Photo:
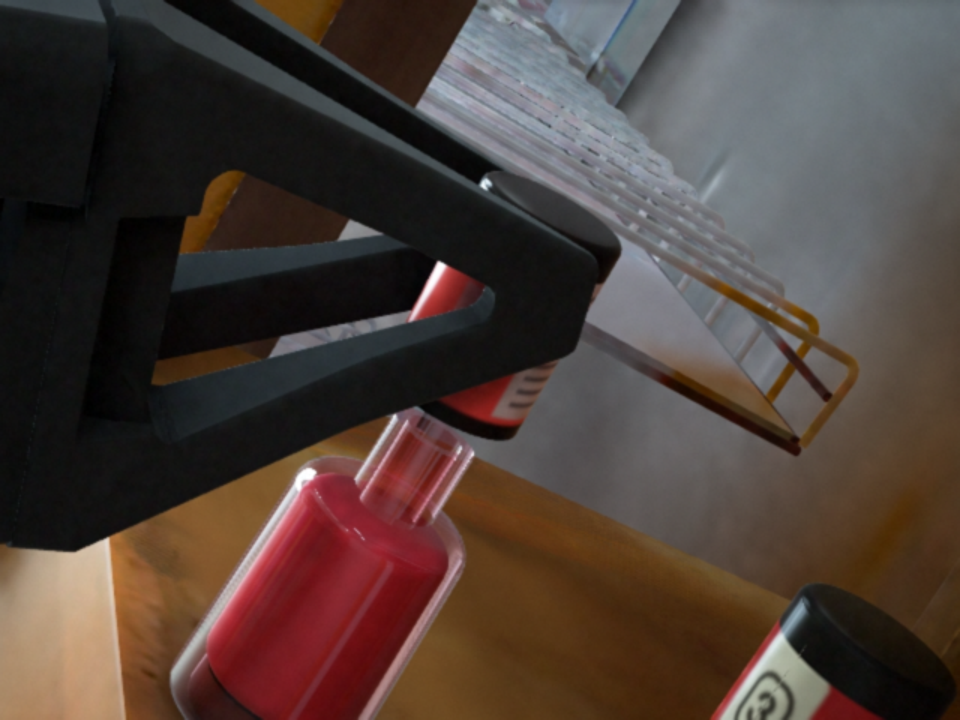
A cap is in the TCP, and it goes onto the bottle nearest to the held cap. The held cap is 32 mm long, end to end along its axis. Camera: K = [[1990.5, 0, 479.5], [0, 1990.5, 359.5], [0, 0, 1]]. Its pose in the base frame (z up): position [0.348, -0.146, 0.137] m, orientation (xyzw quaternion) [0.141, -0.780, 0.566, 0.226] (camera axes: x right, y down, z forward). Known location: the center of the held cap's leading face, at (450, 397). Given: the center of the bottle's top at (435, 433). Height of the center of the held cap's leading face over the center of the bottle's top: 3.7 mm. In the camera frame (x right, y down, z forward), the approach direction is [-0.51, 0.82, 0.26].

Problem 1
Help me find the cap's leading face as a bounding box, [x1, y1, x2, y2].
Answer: [383, 356, 516, 440]
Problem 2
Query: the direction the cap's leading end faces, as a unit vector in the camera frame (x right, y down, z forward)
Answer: [-0.47, 0.83, 0.30]
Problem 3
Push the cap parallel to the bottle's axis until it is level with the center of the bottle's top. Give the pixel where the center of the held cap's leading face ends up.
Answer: (437, 418)
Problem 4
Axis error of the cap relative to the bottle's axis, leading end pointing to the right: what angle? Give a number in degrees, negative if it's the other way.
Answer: +3
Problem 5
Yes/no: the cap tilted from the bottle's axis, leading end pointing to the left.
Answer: No
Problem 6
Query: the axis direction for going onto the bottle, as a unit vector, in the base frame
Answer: [0.00, 0.00, -1.00]
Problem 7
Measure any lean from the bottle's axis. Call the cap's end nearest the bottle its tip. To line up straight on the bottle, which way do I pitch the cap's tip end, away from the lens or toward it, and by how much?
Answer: Toward the lens, 3°
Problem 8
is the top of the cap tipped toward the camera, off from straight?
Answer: yes
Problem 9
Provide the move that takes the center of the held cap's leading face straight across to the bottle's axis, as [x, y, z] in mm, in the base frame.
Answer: [0.5, 6.6, 0.0]
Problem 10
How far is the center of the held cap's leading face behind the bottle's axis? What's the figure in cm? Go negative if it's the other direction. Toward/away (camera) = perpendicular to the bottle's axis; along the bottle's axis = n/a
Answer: +0.66
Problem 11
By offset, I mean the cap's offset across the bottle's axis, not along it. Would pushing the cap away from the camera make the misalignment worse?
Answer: Yes
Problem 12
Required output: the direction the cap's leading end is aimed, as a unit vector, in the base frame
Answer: [-0.06, -0.04, -1.00]
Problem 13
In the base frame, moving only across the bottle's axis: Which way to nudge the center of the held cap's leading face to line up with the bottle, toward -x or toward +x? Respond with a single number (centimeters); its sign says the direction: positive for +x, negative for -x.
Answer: +0.05
